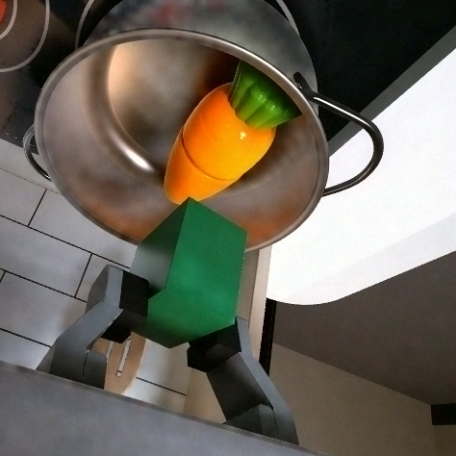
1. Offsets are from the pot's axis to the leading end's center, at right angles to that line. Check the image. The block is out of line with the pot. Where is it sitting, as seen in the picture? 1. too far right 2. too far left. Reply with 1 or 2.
1

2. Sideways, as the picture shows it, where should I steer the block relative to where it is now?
Further left

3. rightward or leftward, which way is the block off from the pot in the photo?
rightward

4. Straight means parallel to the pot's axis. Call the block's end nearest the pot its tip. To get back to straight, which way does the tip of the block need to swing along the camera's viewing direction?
Toward the camera
